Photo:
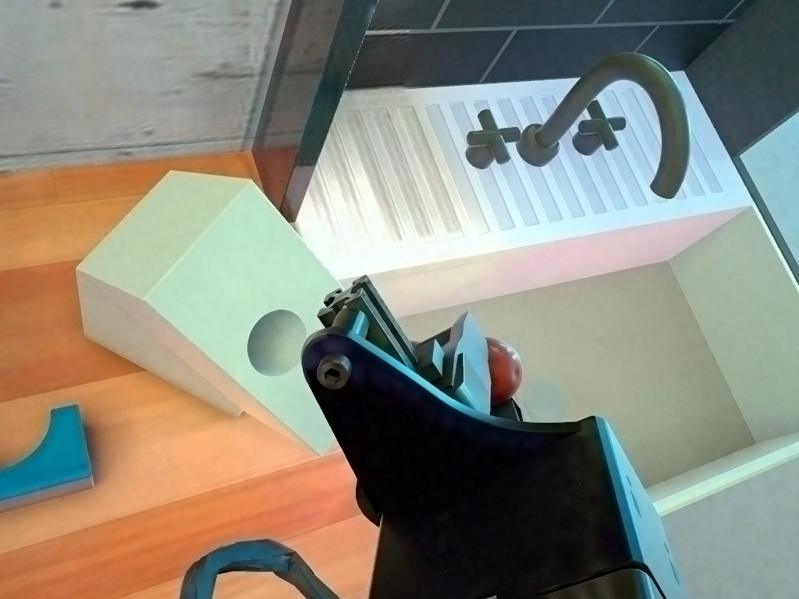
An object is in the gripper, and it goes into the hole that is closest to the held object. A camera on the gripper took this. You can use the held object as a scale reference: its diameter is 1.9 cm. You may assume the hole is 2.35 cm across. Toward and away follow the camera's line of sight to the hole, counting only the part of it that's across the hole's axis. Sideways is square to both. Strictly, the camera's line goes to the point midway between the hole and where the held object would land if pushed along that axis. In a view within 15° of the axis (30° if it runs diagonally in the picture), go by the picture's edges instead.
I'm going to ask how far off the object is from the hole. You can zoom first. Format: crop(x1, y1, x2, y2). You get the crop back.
crop(230, 280, 380, 430)
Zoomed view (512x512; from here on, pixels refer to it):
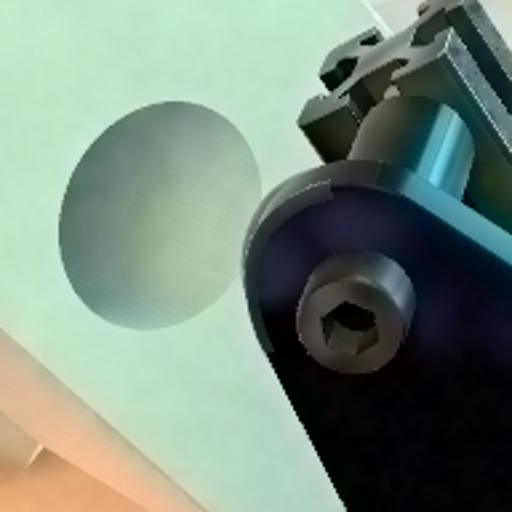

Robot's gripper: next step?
Swing the object's back end 12 deg toward the bottom of the picture and 7 deg nearer to the camera, pivoting on its leading end. Then guide it straight in.

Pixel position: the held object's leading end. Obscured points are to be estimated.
(294, 258)

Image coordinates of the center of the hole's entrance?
(163, 216)

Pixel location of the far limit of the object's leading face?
(349, 284)

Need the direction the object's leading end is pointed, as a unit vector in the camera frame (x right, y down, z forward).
[-0.79, -0.02, 0.61]

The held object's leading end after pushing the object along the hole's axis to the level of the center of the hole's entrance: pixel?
(179, 209)

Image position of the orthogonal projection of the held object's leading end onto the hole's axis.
(278, 265)

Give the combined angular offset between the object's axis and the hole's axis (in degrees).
14
